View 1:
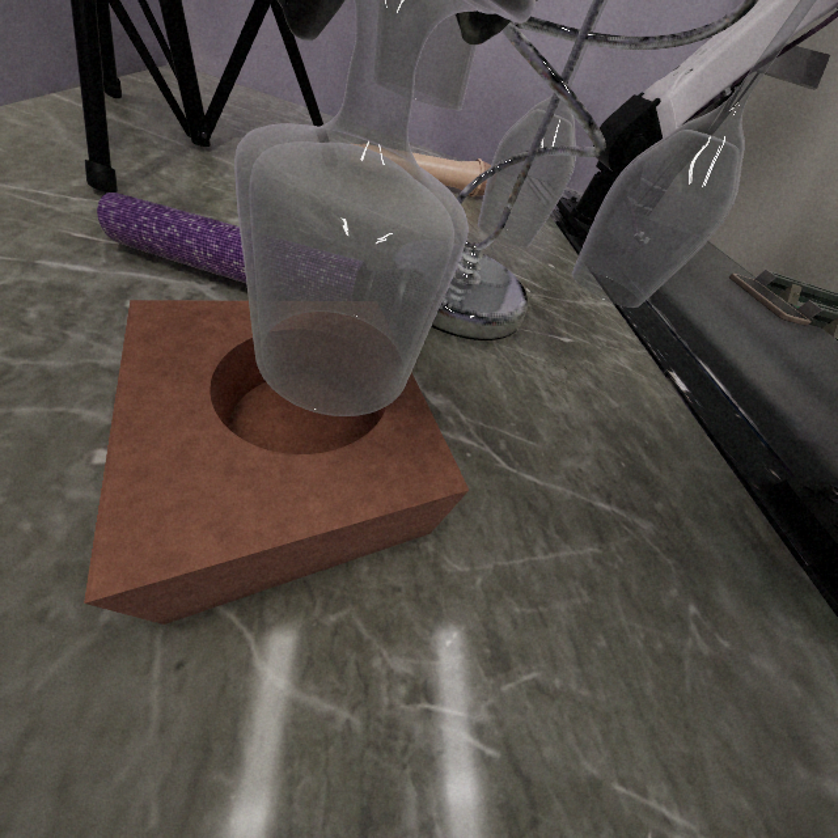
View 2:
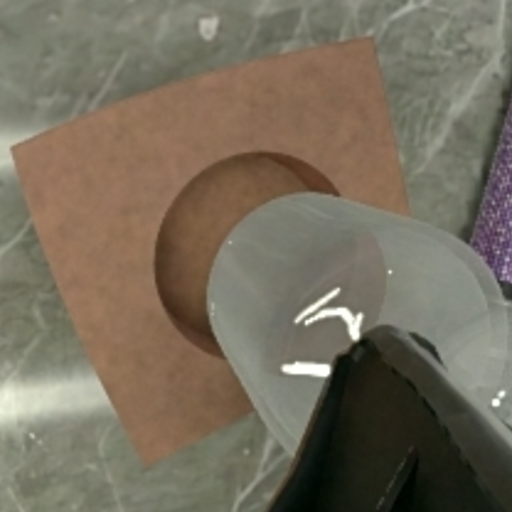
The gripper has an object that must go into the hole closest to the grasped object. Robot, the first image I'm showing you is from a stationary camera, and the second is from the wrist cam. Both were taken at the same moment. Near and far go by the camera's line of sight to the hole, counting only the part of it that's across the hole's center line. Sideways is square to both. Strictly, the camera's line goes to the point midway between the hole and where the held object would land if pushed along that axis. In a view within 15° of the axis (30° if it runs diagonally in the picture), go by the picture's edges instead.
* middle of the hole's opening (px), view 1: (306, 382)
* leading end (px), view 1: (337, 357)
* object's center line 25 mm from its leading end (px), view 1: (344, 312)
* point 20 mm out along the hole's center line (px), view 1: (306, 347)
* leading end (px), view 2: (304, 291)
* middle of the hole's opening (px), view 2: (259, 259)
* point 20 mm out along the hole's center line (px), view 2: (277, 268)
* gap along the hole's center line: 3.6 mm
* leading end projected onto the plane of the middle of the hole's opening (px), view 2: (300, 289)
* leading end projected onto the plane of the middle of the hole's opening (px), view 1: (337, 363)
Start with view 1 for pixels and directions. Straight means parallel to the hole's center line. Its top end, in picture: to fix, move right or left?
left
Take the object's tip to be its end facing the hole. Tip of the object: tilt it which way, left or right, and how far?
3.2° to the right
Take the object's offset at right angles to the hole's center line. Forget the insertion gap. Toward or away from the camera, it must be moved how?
Toward the camera
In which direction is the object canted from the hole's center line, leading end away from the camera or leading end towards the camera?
away
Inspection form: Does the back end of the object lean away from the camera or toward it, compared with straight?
The back end leans 1.6° toward the camera.
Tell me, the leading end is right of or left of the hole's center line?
right
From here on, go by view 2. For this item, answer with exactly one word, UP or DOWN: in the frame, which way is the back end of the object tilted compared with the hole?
DOWN
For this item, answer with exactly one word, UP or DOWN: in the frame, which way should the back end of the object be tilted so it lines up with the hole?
UP
